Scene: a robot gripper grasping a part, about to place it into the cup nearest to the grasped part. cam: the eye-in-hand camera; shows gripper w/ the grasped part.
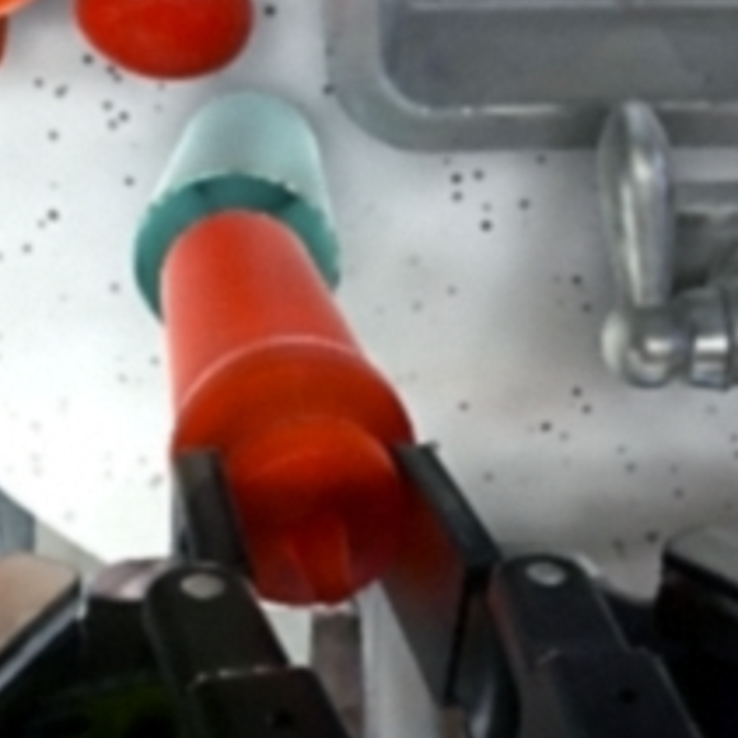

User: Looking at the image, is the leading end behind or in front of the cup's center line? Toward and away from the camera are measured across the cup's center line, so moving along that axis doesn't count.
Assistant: In front
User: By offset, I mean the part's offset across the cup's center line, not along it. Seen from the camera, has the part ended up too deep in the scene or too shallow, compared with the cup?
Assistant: Too shallow
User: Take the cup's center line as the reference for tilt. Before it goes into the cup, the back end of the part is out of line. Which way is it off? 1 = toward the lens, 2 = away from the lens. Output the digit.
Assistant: 1
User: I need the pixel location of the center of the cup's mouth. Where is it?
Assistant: (235, 266)
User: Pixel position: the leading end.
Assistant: (236, 280)
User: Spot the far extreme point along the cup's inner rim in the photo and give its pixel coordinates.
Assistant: (224, 350)
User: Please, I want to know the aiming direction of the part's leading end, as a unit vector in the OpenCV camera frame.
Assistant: [0.01, -0.41, 0.91]
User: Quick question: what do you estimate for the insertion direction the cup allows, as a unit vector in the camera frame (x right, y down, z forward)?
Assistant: [0.18, -0.50, 0.85]
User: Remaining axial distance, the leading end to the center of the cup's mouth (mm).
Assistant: 28.4 mm
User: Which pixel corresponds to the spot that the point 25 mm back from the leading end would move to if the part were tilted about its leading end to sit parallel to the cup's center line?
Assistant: (228, 344)
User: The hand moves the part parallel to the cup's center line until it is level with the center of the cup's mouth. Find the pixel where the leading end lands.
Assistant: (243, 220)
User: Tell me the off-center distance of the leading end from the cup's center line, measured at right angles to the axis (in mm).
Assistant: 11.8
